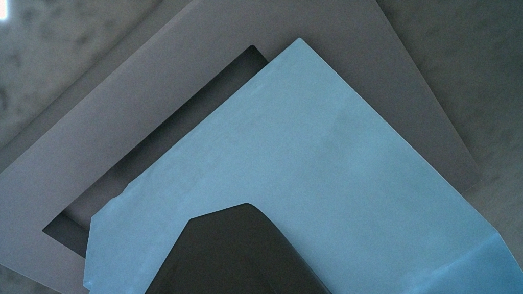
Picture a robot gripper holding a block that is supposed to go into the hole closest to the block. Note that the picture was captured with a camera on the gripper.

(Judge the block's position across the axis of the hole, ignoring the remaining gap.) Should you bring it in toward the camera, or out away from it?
Out away from it
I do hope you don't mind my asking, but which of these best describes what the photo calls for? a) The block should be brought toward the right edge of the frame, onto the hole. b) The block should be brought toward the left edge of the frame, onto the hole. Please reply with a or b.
b
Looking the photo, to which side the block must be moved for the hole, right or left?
Left
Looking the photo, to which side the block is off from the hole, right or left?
Right
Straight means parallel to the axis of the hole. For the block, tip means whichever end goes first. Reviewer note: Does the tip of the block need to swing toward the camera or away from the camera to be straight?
The tip needs to swing 6.8° toward the camera.
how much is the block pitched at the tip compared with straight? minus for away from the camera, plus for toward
-6.8°
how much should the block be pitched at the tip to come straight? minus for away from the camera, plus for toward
+6.8°
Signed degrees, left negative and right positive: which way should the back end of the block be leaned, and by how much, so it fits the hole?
+1.6°
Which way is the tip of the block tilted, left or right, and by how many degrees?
Right, 1.6 degrees
